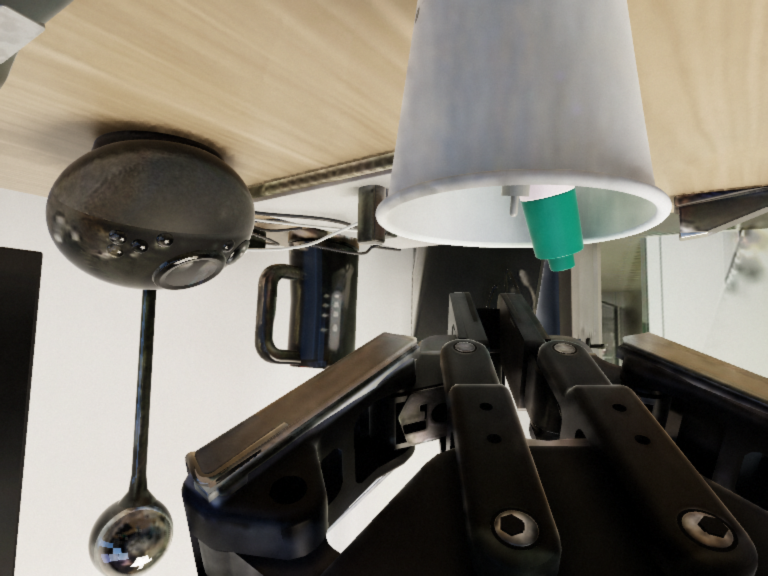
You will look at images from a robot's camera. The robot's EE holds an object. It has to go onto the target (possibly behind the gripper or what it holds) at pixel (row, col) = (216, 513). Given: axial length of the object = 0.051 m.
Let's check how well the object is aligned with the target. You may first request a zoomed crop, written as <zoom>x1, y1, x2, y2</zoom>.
<zoom>430, 170, 600, 340</zoom>
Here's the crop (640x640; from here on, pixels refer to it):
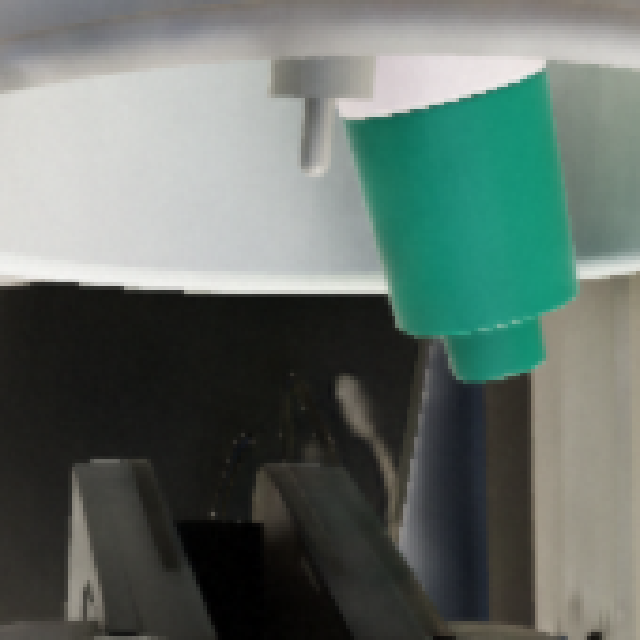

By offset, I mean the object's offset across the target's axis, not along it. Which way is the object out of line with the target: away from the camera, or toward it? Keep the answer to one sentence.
It is out of line away from the camera.

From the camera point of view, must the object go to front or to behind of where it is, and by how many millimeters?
To front, 2.5 mm

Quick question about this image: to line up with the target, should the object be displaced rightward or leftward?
It should be displaced rightward.

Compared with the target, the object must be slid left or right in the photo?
Right
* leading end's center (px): (199, 524)
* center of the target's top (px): (314, 174)
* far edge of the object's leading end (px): (201, 527)
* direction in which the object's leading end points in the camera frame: [0.01, -1.00, 0.10]
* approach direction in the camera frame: [0.02, -1.00, 0.09]
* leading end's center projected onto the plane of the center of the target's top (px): (200, 184)
